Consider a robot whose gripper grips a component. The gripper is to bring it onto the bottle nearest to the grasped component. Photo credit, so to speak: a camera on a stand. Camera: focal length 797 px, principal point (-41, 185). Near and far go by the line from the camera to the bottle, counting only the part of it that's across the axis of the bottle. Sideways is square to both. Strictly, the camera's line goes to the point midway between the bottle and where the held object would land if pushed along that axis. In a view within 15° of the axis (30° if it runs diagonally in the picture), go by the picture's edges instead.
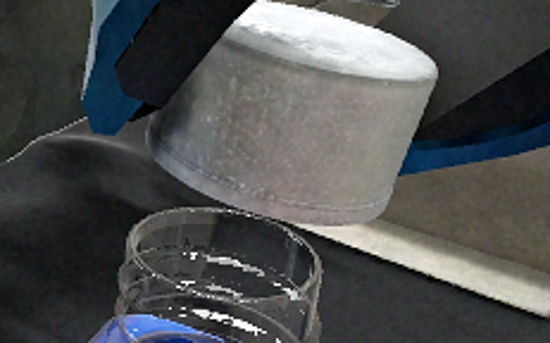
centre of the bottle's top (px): (222, 248)
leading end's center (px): (261, 163)
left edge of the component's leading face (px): (145, 131)
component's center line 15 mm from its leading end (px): (290, 83)
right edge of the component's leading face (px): (386, 199)
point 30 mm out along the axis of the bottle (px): (251, 92)
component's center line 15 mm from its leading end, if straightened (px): (278, 81)
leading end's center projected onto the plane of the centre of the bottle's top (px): (244, 247)
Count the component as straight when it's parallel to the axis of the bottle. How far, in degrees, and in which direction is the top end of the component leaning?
7° to the right
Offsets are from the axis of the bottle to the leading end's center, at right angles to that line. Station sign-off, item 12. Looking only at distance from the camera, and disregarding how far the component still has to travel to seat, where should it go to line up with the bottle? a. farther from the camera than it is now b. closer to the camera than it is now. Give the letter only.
b
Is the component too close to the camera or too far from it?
Too far
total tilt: 8°
